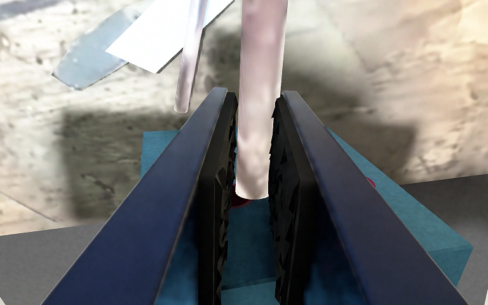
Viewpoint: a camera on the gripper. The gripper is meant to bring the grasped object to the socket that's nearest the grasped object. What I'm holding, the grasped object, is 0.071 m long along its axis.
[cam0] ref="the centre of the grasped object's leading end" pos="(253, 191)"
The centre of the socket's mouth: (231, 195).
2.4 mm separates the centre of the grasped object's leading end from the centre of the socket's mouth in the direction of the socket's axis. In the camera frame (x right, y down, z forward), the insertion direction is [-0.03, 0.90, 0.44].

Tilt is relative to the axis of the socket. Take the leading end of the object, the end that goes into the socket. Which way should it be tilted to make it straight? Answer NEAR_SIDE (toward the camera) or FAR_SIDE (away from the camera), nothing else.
FAR_SIDE
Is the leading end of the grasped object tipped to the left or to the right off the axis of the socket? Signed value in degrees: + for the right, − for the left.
-0.5
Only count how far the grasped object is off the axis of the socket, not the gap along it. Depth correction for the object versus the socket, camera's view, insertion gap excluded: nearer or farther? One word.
farther
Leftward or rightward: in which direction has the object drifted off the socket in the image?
Rightward
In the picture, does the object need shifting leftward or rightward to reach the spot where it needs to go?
It needs shifting leftward.
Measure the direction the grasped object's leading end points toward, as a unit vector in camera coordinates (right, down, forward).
[-0.04, 0.93, 0.37]
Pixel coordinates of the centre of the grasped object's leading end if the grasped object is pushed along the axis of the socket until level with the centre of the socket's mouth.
(253, 198)
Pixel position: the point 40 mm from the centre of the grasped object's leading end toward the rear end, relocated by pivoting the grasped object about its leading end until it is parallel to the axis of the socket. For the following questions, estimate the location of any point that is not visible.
(261, 42)
